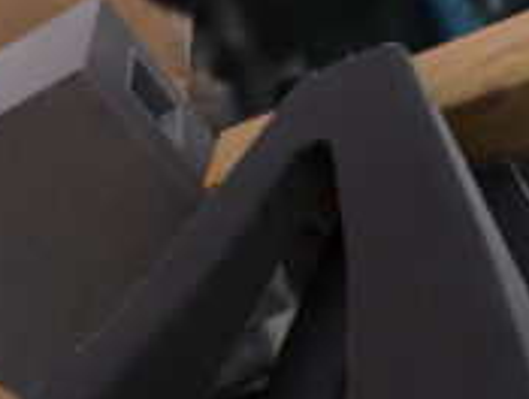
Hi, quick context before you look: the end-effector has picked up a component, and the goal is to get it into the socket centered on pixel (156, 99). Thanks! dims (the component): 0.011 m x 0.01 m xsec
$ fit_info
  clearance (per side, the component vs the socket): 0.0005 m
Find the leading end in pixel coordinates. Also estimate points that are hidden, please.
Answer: (236, 179)
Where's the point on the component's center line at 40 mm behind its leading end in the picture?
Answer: (513, 89)
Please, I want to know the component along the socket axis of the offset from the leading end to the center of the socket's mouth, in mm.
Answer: 5.7 mm
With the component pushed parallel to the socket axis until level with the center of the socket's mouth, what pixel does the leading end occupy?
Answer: (202, 196)
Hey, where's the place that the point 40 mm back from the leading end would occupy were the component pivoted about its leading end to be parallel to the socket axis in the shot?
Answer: (501, 46)
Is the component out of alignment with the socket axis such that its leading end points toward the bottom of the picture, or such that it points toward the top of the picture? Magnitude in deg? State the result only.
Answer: up, 4.4°
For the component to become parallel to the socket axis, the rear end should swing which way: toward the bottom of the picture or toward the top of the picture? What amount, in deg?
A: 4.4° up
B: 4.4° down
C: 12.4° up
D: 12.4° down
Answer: A
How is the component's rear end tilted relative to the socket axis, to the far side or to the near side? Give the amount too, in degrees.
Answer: near side, 25.9°
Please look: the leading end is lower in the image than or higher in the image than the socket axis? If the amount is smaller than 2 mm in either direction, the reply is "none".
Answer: lower
